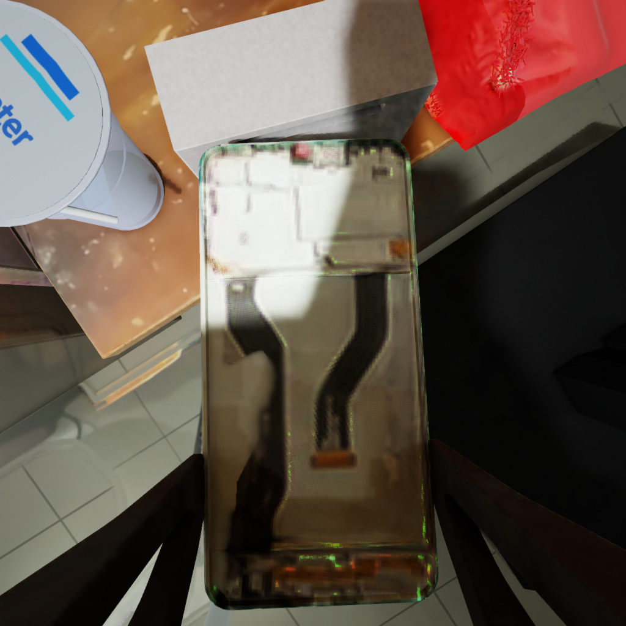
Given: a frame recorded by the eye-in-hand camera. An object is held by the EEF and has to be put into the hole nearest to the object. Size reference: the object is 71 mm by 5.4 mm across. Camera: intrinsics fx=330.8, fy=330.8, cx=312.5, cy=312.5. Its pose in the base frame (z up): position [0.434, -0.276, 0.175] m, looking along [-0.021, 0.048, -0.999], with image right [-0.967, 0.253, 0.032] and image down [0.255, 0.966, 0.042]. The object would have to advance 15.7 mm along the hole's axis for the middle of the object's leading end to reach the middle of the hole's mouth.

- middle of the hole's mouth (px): (298, 129)
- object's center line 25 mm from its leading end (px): (306, 214)
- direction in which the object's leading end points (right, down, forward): [-0.04, -1.00, 0.08]
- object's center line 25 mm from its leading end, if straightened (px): (322, 215)
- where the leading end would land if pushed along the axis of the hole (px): (291, 98)

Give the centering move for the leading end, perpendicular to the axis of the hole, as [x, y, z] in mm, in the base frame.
[-2.3, 0.0, -22.0]

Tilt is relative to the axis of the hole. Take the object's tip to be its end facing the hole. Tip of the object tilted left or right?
Right

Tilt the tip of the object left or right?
Left

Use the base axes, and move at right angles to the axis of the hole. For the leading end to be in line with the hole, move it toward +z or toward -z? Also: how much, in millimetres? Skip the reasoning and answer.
22 mm -z

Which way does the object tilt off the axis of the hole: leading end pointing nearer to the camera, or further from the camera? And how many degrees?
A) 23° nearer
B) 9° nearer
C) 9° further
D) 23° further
C

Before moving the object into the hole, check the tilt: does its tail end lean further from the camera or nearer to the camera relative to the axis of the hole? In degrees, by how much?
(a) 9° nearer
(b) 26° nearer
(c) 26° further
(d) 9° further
a

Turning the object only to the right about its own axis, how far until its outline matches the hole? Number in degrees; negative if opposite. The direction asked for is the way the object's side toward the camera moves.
+1

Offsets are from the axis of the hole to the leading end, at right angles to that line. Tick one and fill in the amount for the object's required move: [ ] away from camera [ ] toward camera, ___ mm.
Away from camera, 22 mm

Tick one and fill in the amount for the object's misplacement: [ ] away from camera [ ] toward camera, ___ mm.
Toward camera, 22 mm

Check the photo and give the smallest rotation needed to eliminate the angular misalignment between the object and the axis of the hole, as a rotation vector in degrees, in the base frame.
[-7, 0, 13]
